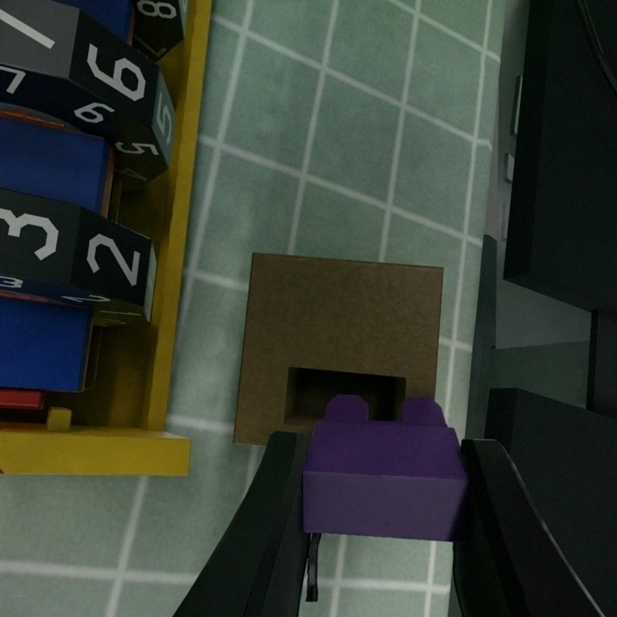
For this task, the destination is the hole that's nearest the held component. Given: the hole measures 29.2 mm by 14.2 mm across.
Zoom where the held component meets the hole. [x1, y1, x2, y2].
[190, 200, 540, 550]
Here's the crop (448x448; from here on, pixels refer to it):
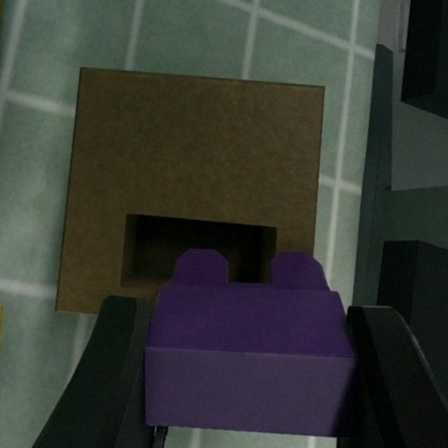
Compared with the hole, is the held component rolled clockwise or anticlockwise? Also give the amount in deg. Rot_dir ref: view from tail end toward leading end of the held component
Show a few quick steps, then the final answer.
Across its leading end, its midline runs from (184, 257) to (313, 261)
Matched to the hole, that would run from (184, 252) to (312, 266)
So it's rolled about 4° anticlockwise
Final answer: 4° anticlockwise
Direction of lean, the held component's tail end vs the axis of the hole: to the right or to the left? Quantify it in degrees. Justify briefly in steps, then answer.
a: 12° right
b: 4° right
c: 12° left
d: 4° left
Leading end at (248, 259)
30 mm back along its center line: (248, 330)
If it were straight, that would be at (262, 272)
The difference has a component of 14.7 px to the left
At about 6.95 px/mm, that's 14.7 / 6.95 = 2.1 mm
Its tail end leans asin(2.1 / 30) = 4° that way, so its leading end points to the right
Final answer: d
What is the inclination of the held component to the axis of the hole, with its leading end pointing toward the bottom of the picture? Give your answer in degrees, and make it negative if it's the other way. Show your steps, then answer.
Leading end at (248, 259)
30 mm back along its center line: (248, 330)
If it were straight, that would be at (262, 272)
The difference has a component of 58.9 px toward the bottom of the picture
At about 7.03 px/mm, that's 58.9 / 7.03 = 8.4 mm
Its tail end leans asin(8.4 / 30) = 16° that way, so its leading end points toward the top of the picture
Final answer: -16
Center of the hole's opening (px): (198, 257)
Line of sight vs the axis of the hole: 3°
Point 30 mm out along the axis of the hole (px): (198, 269)
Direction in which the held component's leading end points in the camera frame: [0.13, -0.18, 0.98]
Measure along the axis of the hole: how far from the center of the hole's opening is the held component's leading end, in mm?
Hard to tell when looking along the axis: probably 0 to 13 mm. A look from the side would help.
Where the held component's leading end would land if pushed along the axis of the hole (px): (246, 258)
